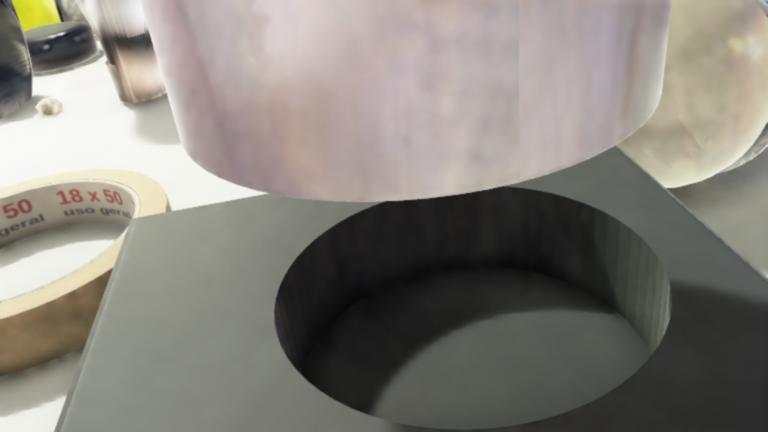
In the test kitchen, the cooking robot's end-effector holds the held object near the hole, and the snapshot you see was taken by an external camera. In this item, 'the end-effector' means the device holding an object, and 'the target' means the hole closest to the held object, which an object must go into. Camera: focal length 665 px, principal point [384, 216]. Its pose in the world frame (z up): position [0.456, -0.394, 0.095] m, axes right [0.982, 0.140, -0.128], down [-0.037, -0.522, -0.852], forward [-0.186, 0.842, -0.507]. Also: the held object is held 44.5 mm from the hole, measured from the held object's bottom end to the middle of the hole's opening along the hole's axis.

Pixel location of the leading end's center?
[413, 89]
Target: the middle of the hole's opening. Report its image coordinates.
[464, 278]
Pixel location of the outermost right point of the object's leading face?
[649, 65]
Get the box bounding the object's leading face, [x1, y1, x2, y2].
[180, 25, 659, 203]
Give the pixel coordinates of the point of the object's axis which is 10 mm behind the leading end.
[407, 32]
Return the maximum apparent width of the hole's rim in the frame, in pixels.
398
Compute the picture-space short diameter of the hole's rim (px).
243
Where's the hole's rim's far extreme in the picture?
[452, 187]
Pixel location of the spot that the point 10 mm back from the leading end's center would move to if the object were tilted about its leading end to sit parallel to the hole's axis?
[407, 32]
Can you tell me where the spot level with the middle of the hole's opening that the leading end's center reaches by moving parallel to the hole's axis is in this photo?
[436, 293]
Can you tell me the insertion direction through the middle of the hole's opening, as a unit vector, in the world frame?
[0.00, 0.00, -1.00]
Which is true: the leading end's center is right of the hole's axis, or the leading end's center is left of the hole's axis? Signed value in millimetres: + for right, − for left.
-6
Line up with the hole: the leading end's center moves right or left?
right
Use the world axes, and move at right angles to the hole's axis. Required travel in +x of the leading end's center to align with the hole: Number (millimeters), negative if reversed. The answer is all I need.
6
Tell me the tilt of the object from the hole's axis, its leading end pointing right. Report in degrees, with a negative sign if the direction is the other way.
-1
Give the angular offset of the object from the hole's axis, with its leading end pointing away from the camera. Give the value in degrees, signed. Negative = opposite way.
0
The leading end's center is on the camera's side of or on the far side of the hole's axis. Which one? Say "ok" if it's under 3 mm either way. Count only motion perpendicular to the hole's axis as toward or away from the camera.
camera's side
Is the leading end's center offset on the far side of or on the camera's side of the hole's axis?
camera's side
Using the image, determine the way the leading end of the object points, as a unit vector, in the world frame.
[-0.01, -0.01, -1.00]
